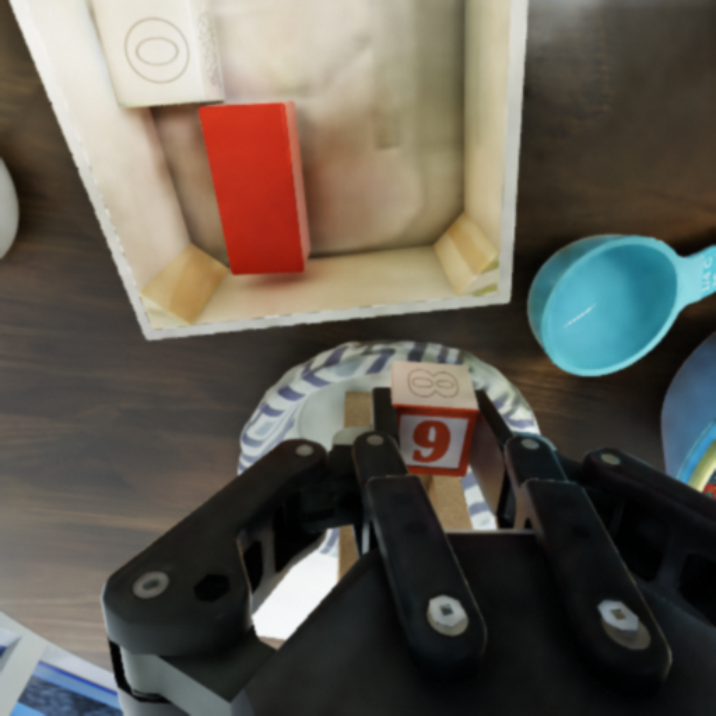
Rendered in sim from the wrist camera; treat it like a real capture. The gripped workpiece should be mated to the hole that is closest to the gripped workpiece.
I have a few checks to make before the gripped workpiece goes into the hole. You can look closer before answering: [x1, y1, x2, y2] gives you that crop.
[290, 330, 540, 580]
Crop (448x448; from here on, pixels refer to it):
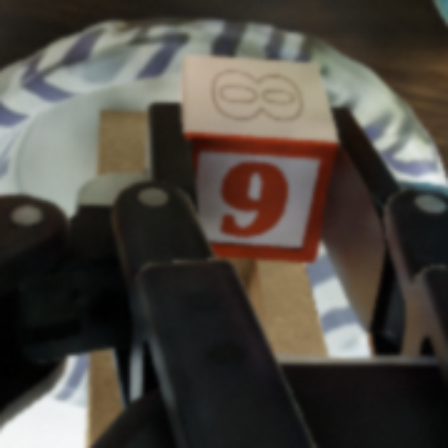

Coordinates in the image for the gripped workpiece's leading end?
x=238, y=209

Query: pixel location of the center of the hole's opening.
x=200, y=303

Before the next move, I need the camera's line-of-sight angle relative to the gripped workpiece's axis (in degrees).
49°

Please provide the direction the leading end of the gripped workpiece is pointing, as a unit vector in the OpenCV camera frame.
[-0.04, 0.86, 0.51]

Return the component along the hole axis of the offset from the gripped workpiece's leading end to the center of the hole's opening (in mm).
27.9 mm

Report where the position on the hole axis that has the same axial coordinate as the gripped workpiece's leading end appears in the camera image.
x=214, y=211

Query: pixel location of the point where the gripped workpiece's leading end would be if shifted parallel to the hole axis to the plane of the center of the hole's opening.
x=223, y=300

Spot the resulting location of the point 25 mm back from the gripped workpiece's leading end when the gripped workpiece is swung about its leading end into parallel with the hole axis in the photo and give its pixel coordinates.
x=255, y=112

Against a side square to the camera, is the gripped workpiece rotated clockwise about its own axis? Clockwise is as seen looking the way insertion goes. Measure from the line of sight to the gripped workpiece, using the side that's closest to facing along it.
no

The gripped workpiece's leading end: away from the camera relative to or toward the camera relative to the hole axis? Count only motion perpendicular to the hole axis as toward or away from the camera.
away

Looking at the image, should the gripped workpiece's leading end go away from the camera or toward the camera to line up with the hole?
toward

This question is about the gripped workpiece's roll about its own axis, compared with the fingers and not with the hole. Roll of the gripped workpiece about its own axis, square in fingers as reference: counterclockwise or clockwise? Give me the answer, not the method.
clockwise

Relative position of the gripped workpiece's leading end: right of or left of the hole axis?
right

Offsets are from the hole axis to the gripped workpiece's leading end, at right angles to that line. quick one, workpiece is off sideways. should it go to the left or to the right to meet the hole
to the left

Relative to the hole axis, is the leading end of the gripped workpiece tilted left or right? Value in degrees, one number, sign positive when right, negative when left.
1

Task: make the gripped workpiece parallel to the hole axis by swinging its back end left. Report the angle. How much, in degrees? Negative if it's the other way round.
-1
